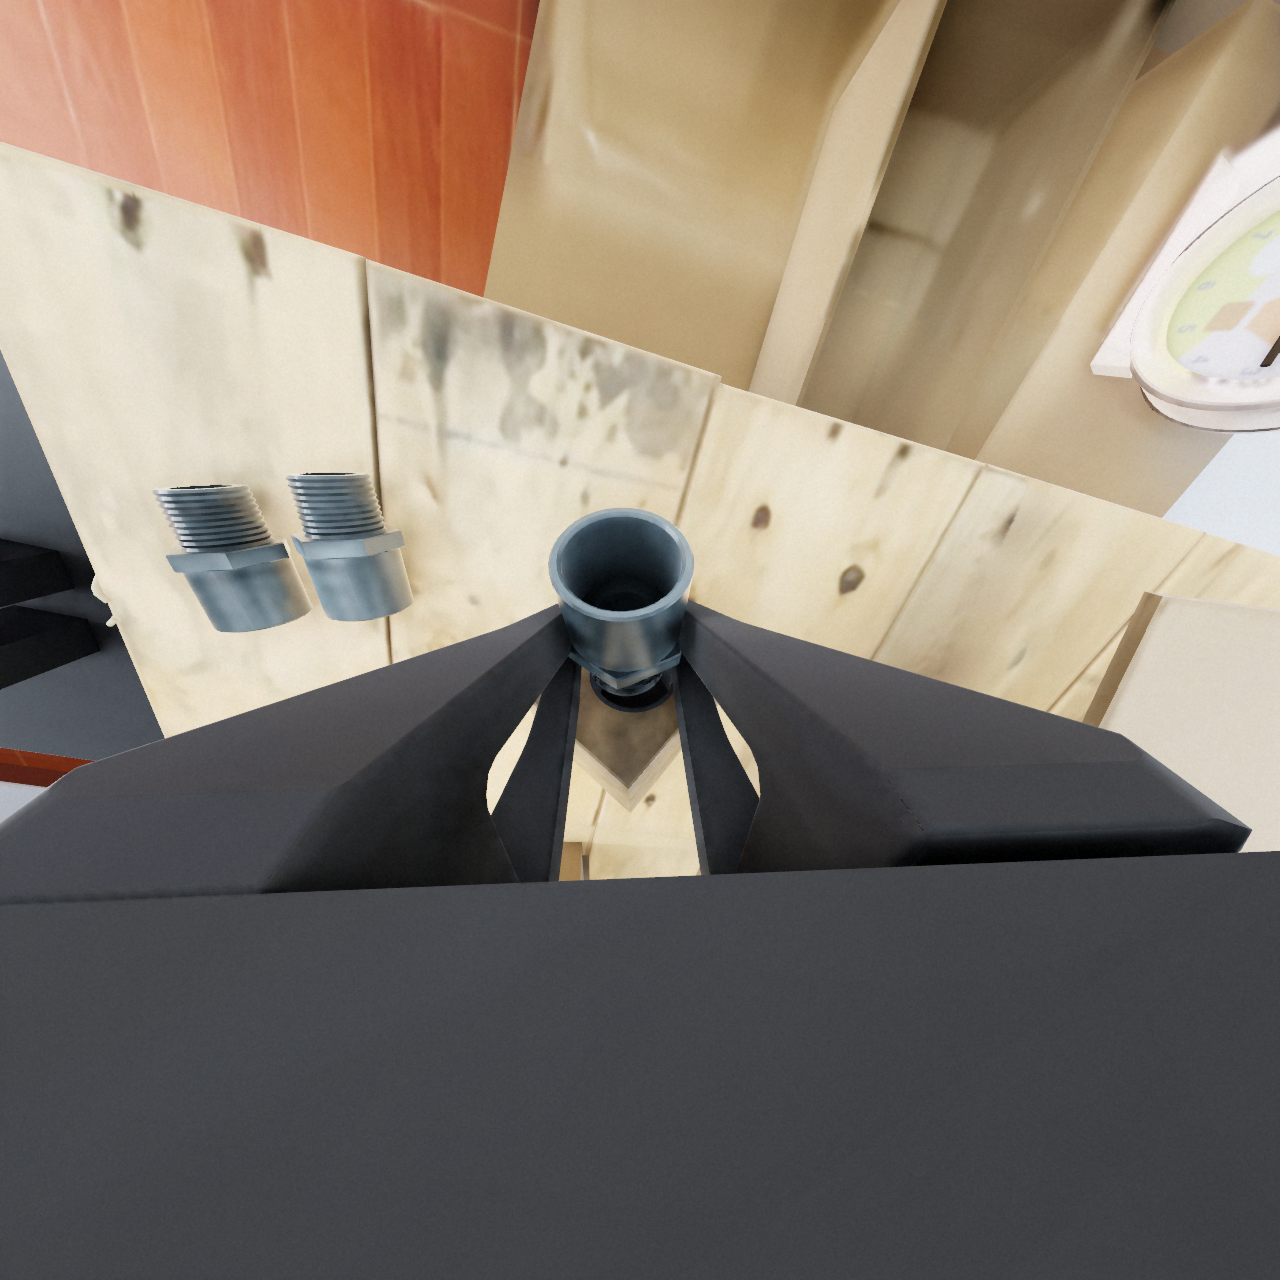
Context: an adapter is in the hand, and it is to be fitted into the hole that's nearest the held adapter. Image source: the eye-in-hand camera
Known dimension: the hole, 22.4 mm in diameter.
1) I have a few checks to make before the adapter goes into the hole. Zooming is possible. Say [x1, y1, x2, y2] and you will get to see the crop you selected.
[440, 460, 730, 750]
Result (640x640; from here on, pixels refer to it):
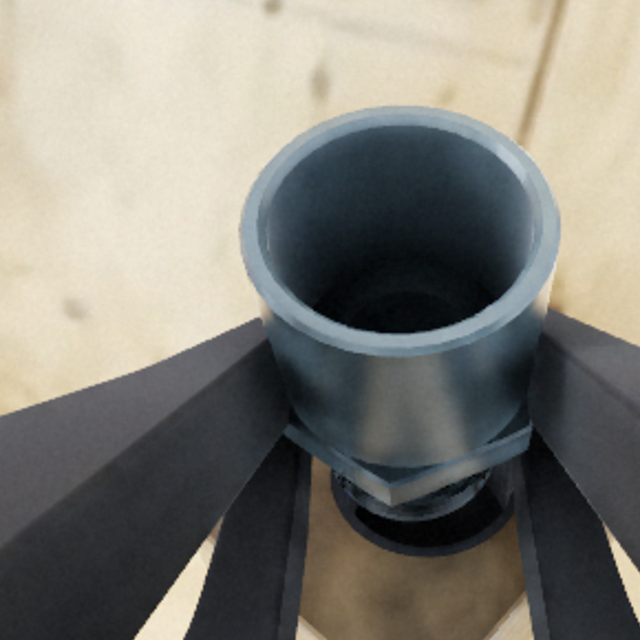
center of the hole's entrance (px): (427, 469)
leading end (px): (413, 444)
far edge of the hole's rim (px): (425, 401)
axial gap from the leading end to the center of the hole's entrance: 5.4 mm
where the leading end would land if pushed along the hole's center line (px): (414, 469)
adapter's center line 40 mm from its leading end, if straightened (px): (400, 176)
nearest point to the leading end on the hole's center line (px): (427, 445)
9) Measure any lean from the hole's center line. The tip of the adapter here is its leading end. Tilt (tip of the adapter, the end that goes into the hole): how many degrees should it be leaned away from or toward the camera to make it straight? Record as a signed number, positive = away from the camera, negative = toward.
-9.9°
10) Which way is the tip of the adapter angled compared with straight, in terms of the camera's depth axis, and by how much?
Away from the camera, 9.9°
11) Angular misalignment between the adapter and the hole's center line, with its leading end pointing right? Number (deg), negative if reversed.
0.1
